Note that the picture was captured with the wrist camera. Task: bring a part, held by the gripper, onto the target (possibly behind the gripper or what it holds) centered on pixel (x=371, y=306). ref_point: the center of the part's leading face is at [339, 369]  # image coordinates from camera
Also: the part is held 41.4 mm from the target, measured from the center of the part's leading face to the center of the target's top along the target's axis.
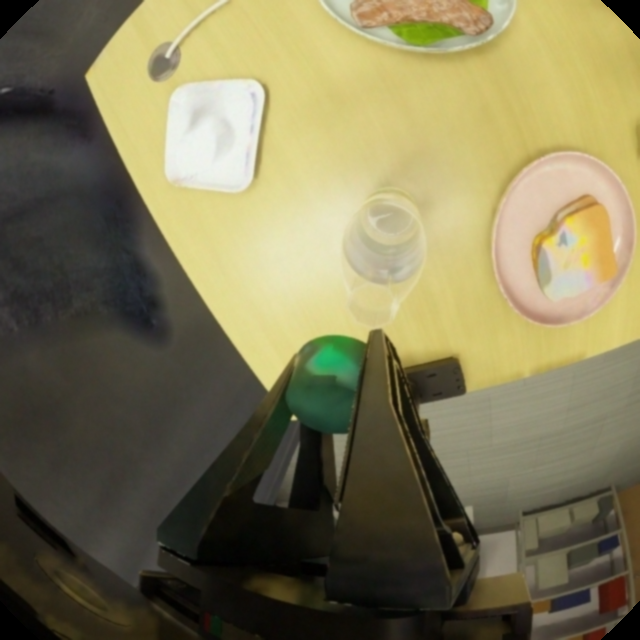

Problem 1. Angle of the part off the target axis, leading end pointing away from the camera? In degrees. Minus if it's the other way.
-3
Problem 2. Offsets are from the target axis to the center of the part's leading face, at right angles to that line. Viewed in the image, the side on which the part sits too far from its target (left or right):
Left
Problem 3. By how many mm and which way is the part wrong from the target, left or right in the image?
5.9 mm left
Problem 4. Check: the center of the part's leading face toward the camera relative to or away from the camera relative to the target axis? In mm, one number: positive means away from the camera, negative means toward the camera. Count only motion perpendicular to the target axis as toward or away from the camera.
4.0
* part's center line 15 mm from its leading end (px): [333, 402]
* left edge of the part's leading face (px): [295, 359]
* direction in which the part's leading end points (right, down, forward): [0.18, -0.60, 0.78]
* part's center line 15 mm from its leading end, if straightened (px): [329, 400]
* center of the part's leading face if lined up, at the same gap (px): [357, 365]
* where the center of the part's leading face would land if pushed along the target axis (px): [357, 310]
